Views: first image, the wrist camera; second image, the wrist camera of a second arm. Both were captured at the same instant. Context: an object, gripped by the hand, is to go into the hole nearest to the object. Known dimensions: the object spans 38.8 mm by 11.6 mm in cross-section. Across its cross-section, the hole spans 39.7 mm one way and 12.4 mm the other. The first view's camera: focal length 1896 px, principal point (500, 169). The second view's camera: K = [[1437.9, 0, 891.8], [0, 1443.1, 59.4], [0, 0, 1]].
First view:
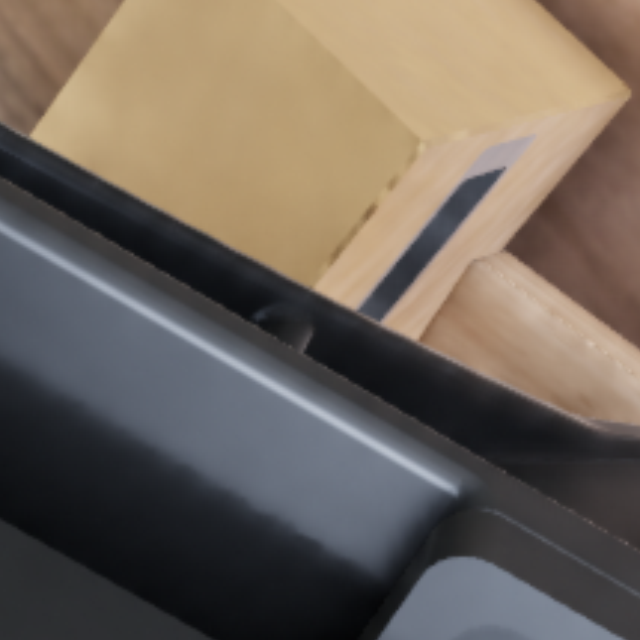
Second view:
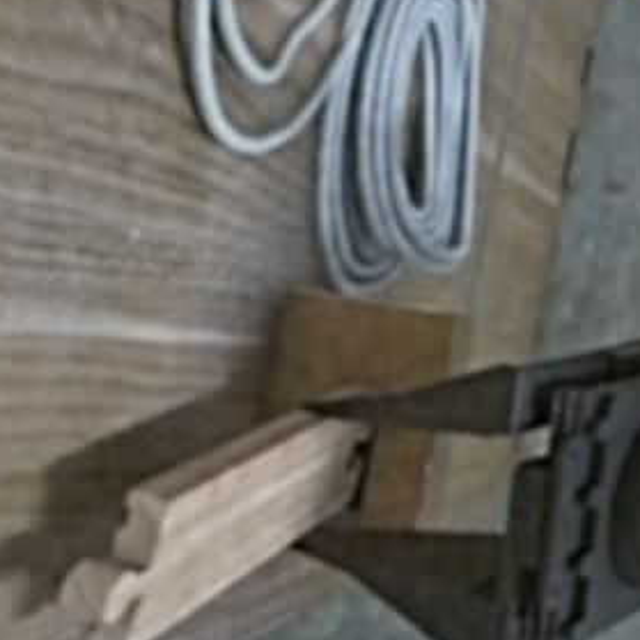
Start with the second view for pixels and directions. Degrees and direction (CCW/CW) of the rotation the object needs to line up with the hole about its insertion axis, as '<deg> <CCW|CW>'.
7.4 CCW
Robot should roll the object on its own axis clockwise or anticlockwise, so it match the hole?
anticlockwise
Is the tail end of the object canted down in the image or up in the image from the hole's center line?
Down
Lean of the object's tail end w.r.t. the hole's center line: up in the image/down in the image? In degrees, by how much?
5.1 degrees down
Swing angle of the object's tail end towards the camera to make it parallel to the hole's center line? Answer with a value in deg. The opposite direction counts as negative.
5.4
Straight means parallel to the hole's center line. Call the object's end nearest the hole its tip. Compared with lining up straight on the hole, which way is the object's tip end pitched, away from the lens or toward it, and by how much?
Toward the lens, 5.4°
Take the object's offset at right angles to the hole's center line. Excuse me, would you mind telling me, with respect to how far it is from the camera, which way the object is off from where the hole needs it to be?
Too near the camera
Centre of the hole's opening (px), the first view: (381, 301)
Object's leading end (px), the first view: (392, 391)
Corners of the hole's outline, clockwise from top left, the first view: (464, 179), (508, 165), (307, 410), (254, 436)
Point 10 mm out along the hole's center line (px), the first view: (444, 364)
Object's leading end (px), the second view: (351, 441)
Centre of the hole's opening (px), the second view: (352, 457)
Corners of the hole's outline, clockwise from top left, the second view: (346, 397), (381, 402), (358, 518), (322, 513)
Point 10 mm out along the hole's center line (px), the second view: (343, 460)
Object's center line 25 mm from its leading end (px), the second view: (323, 457)
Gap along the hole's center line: 0.77 cm
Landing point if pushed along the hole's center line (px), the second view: (358, 439)
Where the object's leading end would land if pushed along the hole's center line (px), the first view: (345, 343)
